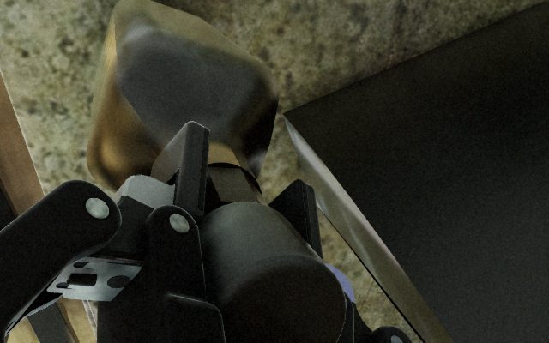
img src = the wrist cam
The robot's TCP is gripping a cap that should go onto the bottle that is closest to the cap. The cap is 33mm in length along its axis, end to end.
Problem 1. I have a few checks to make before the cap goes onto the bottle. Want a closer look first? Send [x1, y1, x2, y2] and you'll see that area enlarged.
[90, 93, 340, 343]
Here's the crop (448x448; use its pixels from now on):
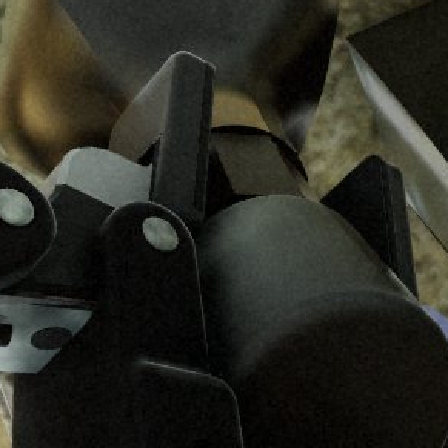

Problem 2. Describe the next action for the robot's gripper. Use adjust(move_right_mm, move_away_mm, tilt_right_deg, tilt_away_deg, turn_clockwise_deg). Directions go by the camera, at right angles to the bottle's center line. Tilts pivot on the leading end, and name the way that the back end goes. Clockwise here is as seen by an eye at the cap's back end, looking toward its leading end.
adjust(0.5, -2.5, -4, 0, 0)
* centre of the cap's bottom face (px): [265, 292]
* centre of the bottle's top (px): [259, 270]
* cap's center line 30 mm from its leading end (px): [333, 405]
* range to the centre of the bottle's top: 15.1 cm
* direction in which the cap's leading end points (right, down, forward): [-0.32, -0.31, 0.89]
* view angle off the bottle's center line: 29°
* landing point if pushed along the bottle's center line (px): [262, 285]
